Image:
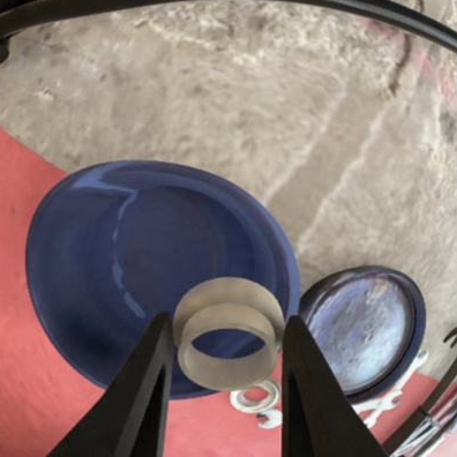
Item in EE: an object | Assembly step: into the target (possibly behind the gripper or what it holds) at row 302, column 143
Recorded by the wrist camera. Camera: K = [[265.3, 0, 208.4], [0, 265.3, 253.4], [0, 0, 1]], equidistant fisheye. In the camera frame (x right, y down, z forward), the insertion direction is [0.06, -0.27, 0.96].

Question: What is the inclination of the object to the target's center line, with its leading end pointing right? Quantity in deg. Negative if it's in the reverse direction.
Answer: -2

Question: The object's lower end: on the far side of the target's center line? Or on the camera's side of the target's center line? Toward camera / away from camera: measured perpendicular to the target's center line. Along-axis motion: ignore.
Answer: Camera's side

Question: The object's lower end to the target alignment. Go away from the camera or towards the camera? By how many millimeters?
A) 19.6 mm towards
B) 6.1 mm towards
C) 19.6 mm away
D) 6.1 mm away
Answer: C

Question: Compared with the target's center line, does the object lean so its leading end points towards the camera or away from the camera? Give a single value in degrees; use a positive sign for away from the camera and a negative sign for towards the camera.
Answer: -7

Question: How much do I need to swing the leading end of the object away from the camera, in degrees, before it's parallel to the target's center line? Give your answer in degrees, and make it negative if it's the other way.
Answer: 7

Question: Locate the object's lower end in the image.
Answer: (228, 324)

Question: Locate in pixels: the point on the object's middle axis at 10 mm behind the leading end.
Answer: (228, 343)

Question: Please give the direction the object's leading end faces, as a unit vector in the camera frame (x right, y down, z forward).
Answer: [0.07, -0.39, 0.92]

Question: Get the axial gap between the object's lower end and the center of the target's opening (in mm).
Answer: 28.0

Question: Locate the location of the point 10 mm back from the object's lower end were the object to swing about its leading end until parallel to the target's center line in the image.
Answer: (228, 340)

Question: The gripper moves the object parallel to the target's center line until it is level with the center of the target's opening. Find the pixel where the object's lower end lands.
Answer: (228, 292)
